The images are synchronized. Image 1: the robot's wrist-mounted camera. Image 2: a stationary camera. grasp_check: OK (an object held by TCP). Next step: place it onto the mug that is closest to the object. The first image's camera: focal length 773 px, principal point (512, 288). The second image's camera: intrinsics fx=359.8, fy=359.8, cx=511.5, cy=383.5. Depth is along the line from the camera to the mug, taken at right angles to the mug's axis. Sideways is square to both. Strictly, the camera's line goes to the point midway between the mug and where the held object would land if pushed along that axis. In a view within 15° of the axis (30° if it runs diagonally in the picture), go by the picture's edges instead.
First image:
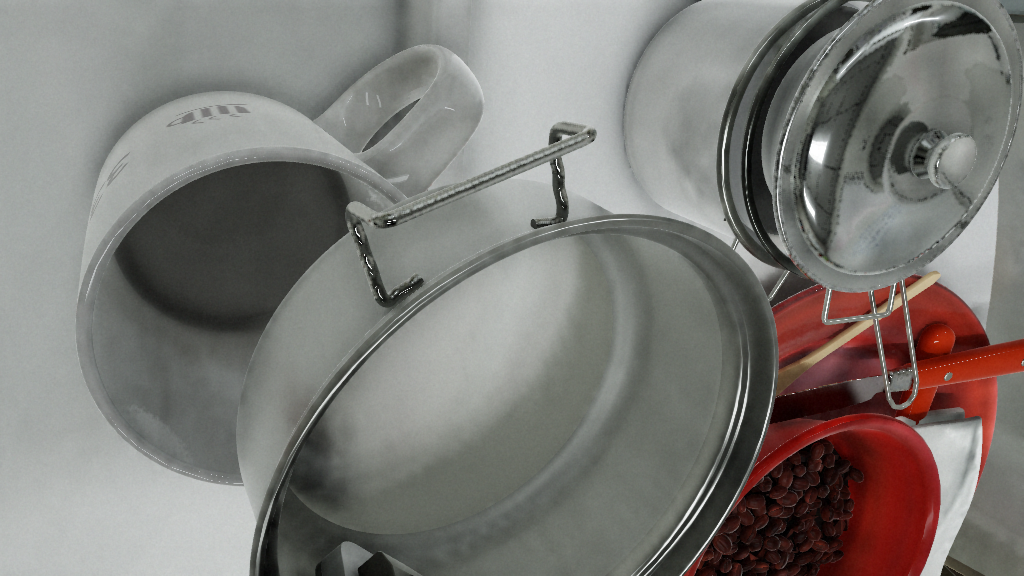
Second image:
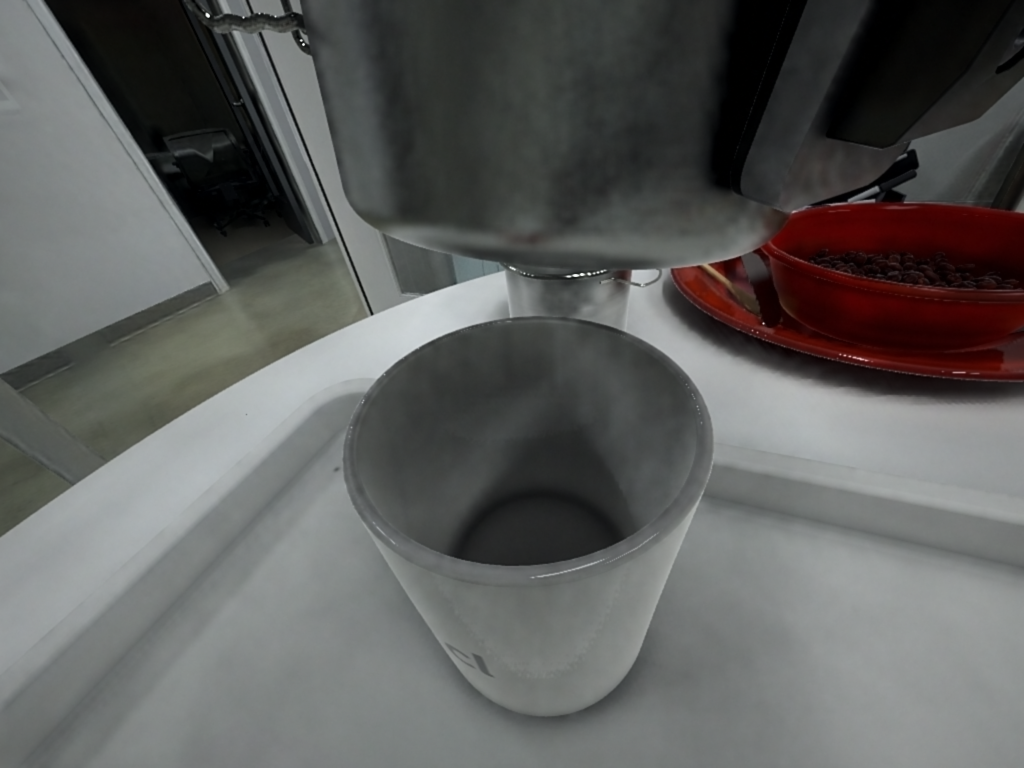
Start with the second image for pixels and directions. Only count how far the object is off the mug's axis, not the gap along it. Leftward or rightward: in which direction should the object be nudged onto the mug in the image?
Leftward
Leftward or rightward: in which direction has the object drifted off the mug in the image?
Rightward
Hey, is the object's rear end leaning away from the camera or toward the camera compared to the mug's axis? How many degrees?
away, 4°
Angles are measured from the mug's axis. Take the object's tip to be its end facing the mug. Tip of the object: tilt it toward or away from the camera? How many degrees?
Away, 4°
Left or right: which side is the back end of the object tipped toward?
Right
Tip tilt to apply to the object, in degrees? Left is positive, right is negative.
-8°
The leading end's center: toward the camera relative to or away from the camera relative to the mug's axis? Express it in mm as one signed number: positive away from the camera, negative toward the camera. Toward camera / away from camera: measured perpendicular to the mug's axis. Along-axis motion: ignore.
28.5
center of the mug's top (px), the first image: (280, 331)
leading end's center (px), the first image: (457, 379)
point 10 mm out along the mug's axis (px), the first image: (287, 349)
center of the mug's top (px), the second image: (519, 399)
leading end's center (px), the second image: (555, 215)
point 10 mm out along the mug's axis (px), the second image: (515, 364)
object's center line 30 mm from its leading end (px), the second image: (572, 40)
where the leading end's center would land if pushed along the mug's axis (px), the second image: (558, 330)
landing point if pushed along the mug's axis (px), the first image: (413, 322)
